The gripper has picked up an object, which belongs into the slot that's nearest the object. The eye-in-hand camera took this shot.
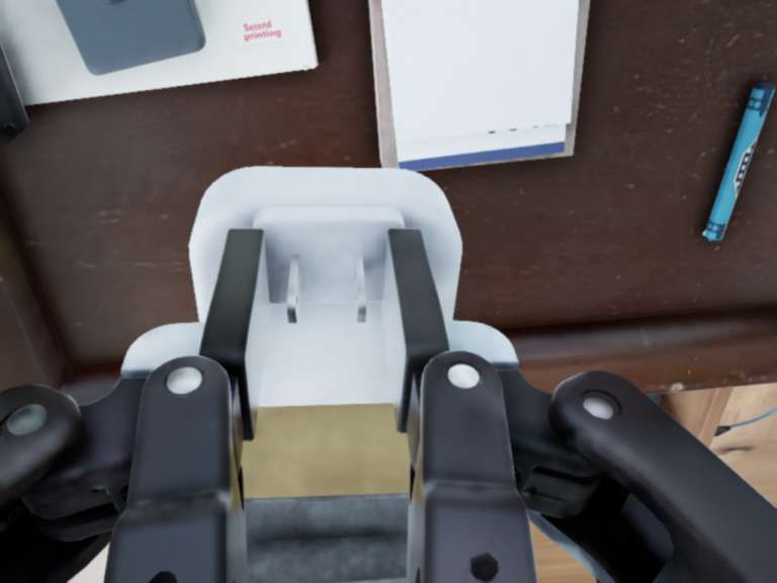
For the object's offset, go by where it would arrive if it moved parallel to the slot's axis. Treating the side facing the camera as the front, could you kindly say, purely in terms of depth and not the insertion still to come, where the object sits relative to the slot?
Behind it
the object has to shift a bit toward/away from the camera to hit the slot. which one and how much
toward, 21.5 mm
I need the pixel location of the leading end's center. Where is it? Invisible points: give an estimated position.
[327, 379]
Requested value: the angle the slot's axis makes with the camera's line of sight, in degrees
35°
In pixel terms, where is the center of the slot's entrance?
[313, 540]
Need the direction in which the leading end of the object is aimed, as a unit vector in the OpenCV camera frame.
[-0.06, 0.78, 0.62]
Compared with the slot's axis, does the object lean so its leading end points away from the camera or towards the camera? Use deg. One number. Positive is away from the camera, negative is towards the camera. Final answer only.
6
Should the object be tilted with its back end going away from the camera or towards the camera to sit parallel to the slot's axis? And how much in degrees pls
Away, 6°
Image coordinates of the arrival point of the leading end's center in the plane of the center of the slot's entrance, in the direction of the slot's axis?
[327, 478]
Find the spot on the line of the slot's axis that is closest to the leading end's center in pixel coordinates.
[312, 437]
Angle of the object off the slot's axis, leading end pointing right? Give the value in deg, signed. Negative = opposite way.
0
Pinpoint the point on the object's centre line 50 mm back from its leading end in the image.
[327, 223]
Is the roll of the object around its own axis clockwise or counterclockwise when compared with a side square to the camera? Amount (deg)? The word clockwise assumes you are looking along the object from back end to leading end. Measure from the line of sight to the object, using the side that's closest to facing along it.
0°
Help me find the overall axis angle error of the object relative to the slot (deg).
6°
